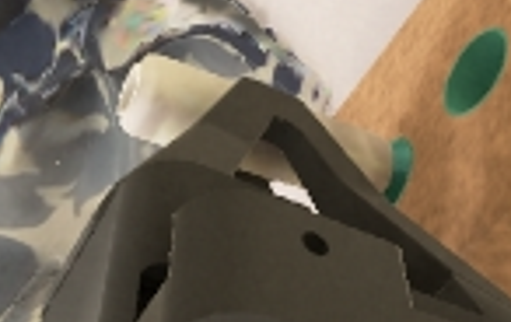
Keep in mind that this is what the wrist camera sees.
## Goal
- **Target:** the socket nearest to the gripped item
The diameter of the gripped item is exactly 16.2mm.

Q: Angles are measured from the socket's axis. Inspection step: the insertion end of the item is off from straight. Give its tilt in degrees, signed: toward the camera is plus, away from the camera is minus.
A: -6.2°
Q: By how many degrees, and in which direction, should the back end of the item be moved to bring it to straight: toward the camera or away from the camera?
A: 6.2°, away from the camera
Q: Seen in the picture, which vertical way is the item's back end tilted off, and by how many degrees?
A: Down, 6.5°
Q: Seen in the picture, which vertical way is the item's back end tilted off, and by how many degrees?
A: Down, 6.5°
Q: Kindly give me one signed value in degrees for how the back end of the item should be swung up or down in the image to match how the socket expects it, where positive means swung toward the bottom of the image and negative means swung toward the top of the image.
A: -6.5°
